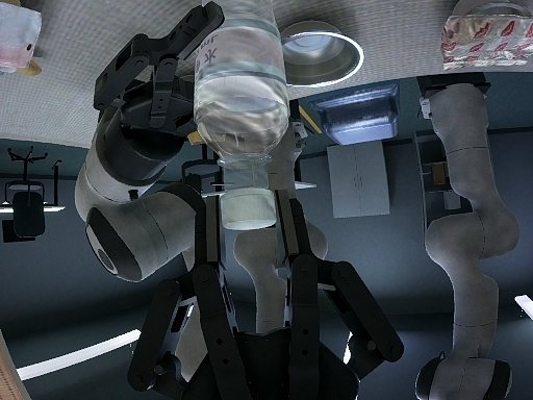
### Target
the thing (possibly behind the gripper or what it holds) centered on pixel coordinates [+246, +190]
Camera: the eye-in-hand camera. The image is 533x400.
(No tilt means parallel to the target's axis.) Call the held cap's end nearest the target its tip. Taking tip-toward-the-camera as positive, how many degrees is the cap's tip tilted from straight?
-14 degrees
